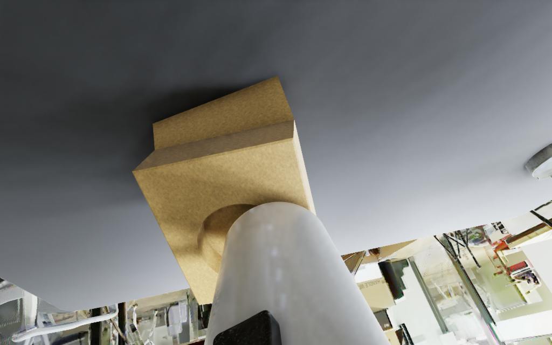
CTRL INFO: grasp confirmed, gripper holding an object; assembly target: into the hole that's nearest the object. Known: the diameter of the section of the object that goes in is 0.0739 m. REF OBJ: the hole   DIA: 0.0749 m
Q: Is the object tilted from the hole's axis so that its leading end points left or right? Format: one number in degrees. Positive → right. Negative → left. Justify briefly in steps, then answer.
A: Leading end at (276,246)
50 mm back along its center line: (285,299)
If it were straight, that would be at (270,306)
The difference has a component of 12.7 px right
At about 1.81 px/mm, that's 12.7 / 1.81 = 7.0 mm
Its rear end leans asin(7.0 / 50) = 8° that way, so its leading end points left
Answer: -8
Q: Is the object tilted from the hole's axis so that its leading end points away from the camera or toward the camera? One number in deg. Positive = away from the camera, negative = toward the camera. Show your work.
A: Leading end at (276,246)
50 mm back along its center line: (285,299)
If it were straight, that would be at (270,306)
The difference has a component of 7.6 px toward the camera
At about 1.27 px/mm, that's 7.6 / 1.27 = 6.0 mm
Its rear end leans asin(6.0 / 50) = 7° that way, so its leading end points away from the camera
Answer: 7
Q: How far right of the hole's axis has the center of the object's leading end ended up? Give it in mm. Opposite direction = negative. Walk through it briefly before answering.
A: Leading end at (276,246), hole at (247,246)
Gap along the axis ≈ 9.1 mm
Pushed straight in, it lands at (277,238)
Its miss has a component of 28.3 px right
Scale that way ≈ 1.36 px/mm
Offset = 28.3 / 1.36 = 20.8 mm
Answer: 20.8
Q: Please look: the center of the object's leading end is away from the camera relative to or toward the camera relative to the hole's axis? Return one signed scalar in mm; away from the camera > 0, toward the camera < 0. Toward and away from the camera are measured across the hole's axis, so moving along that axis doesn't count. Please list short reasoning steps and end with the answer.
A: Leading end at (276,246), hole at (247,246)
Gap along the axis ≈ 9.1 mm
Pushed straight in, it lands at (277,238)
Its miss has a component of 12.8 px toward the camera
Scale that way ≈ 1.07 px/mm
Offset = 12.8 / 1.07 = 12.0 mm
Answer: -12.0
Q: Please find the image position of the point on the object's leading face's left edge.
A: (225,242)
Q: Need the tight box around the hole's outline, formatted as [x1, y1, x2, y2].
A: [197, 204, 297, 283]
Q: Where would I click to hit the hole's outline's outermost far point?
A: (242,282)
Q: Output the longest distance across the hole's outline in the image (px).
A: 101
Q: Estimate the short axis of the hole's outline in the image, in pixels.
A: 78
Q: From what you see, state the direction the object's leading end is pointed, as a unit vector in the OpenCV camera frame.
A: [-0.09, -0.36, 0.93]
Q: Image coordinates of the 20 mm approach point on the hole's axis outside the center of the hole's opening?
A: (242,265)
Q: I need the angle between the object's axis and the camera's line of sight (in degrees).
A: 35
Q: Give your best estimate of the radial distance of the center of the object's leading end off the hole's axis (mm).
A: 24.0
